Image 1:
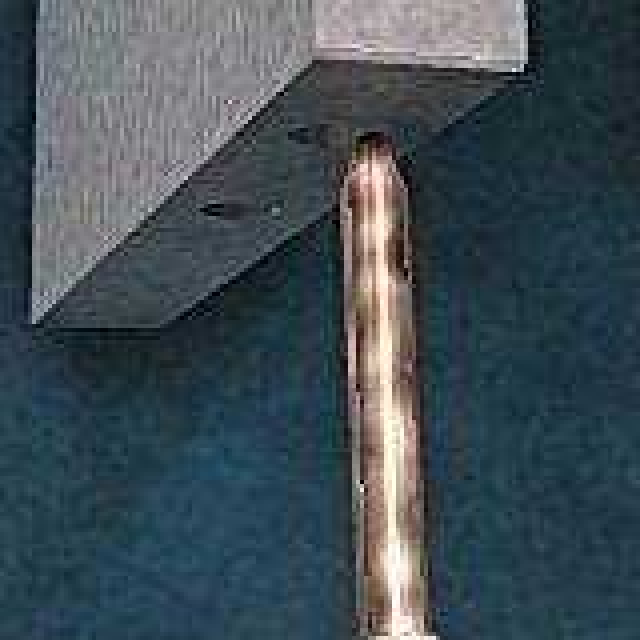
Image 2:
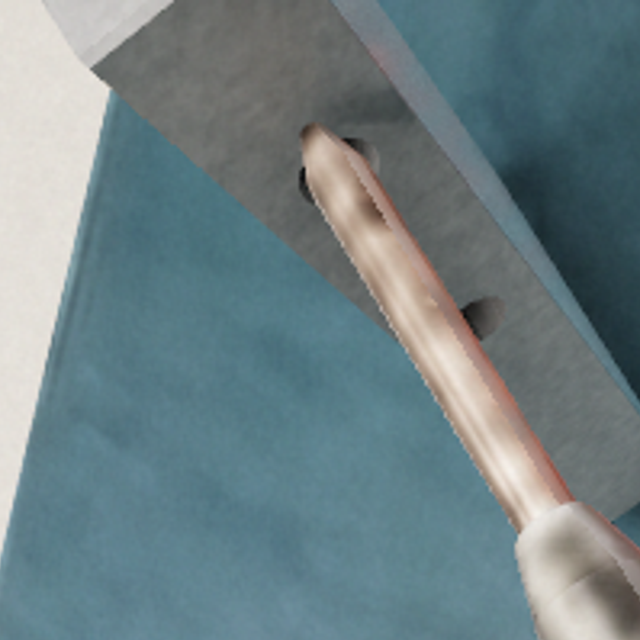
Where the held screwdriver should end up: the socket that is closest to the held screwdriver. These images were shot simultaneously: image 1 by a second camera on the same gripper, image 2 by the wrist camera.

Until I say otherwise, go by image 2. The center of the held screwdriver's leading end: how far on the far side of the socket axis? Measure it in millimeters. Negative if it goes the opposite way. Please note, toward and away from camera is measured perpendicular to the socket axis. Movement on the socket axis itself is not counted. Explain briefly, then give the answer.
Image 2: leading end at (313,135), socket at (339,173)
Image 1: leading end at (371,137), socket at (331,135)
Let g be the gap along the axis, d the offset away from image 2's camera, and s the offset to the right in image 2
s ≈ -0.1 mm
In image 2 it looks -2.6 mm out along the axis: 0.81 g + 0.58 d = -2.6
In image 1 it looks 0.2 mm out along the axis: 0.97 g + 0.22 d + 0.1 s = 0.2
Solving: g = 1.8 mm, d = -7.0 mm
Answer: -7.0
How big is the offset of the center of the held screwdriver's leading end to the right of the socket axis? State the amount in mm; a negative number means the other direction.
-0.1
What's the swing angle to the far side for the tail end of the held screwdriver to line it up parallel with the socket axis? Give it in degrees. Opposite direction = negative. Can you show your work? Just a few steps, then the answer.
If it were straight, the held screwdriver would be seen about 53° from end-on
It's seen about 47° from end-on
Its tail end leans 53 - 47 = 6° to the near side, so its leading end points to the far side
Answer: 6
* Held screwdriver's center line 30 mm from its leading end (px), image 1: (391,574)
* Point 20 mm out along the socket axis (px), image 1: (334,413)
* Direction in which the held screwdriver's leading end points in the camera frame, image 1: [-0.05, -0.94, 0.34]
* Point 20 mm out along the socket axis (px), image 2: (479,396)
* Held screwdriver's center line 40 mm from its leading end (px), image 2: (599,603)
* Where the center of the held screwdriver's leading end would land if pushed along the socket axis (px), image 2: (300,114)
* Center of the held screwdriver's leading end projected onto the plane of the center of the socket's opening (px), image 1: (370,113)
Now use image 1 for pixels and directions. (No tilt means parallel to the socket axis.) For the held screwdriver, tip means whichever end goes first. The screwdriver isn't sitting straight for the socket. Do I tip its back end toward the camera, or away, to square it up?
Away
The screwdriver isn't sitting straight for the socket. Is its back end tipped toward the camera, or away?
Toward
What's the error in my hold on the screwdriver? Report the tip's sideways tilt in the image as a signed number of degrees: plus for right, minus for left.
-2°
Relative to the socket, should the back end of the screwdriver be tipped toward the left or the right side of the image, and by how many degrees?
Toward the left side, 2 degrees
